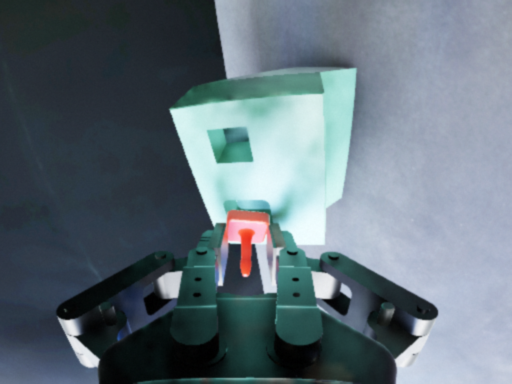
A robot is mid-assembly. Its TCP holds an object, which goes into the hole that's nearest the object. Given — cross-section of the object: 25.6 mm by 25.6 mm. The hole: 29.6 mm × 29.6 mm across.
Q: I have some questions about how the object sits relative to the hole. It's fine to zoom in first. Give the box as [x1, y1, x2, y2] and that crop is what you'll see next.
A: [170, 190, 300, 320]
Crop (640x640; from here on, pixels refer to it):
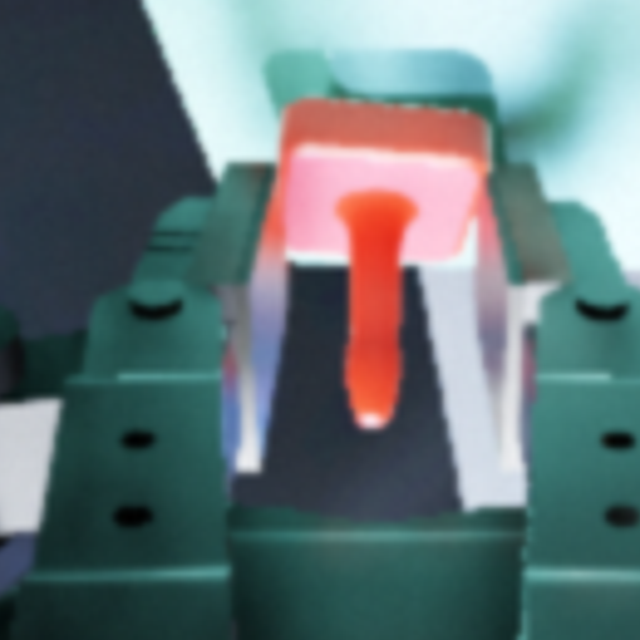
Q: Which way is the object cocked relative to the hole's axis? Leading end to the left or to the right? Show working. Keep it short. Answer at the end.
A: Leading end at [377, 158]
30 mm back along its center line: [373, 373]
If it were straight, that would be at [328, 354]
The difference has a component of 48.7 px to the right
At about 8.82 px/mm, that's 48.7 / 8.82 = 5.5 mm
Its rear end leans asin(5.5 / 30) = 11° that way, so its leading end points to the left
Answer: left
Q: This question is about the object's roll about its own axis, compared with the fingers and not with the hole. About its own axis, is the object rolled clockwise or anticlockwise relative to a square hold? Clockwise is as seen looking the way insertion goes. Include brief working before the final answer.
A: Across its leading end, its midline runs from [276, 149] to [476, 166]
Square in the fingers, that would run from [277, 156] to [477, 159]
So it's rolled about 7° clockwise
Answer: clockwise
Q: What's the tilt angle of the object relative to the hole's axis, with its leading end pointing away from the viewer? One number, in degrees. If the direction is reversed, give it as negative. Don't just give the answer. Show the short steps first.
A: If it were straight, the object would be seen about 50° from end-on
It's seen about 56° from end-on
Its rear end leans 56 - 50 = 6° away from the viewer, so its leading end points toward the viewer
Answer: -6
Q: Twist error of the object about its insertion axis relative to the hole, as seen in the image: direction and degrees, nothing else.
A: clockwise 19°
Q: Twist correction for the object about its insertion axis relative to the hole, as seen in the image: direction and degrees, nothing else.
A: counterclockwise 19°
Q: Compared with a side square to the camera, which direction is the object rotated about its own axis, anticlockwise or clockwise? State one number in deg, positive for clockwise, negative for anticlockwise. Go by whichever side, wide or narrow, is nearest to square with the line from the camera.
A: +6
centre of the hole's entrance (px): [389, 133]
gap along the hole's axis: 4.4 mm
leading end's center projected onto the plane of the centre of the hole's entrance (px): [383, 133]
